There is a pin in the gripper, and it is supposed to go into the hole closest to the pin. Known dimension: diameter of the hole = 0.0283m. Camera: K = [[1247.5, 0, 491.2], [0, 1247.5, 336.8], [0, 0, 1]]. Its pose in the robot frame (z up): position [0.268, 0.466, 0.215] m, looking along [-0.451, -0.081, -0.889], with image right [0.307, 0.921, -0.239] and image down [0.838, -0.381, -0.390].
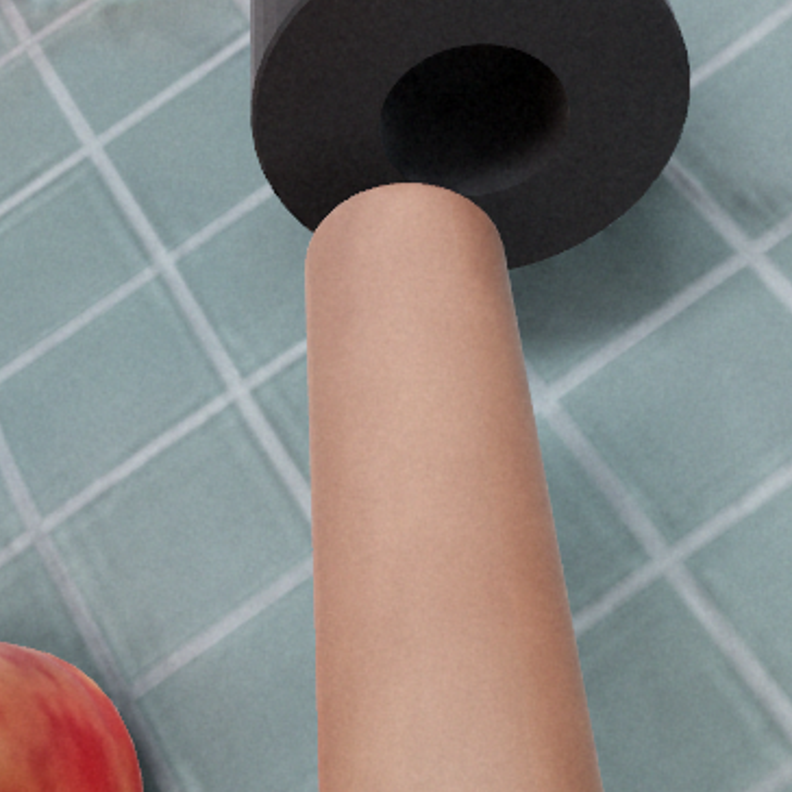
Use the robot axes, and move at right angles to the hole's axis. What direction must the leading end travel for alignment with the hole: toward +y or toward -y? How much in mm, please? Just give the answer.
+y, 11.9 mm

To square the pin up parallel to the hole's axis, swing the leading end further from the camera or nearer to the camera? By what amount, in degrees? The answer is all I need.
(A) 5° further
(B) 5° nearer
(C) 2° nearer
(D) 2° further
C

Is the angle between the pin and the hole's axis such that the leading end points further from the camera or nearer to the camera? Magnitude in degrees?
Further, 2°

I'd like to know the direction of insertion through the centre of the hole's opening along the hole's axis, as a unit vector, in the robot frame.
[-0.96, 0.11, -0.26]

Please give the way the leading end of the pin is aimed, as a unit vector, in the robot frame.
[-0.95, 0.11, -0.29]

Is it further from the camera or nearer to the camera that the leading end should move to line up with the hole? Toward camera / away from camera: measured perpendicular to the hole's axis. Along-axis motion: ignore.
Further

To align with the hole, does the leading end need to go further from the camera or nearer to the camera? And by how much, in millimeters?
Further, 1.1 mm
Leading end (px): [403, 247]
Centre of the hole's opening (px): [474, 124]
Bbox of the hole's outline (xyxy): [379, 44, 569, 195]
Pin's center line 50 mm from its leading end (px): [437, 563]
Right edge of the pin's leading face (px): [494, 234]
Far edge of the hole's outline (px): [483, 194]
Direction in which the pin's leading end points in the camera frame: [-0.12, -0.73, 0.68]
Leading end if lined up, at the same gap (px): [496, 239]
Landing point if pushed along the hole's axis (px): [389, 131]
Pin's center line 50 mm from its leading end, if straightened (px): [442, 571]
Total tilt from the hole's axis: 2°
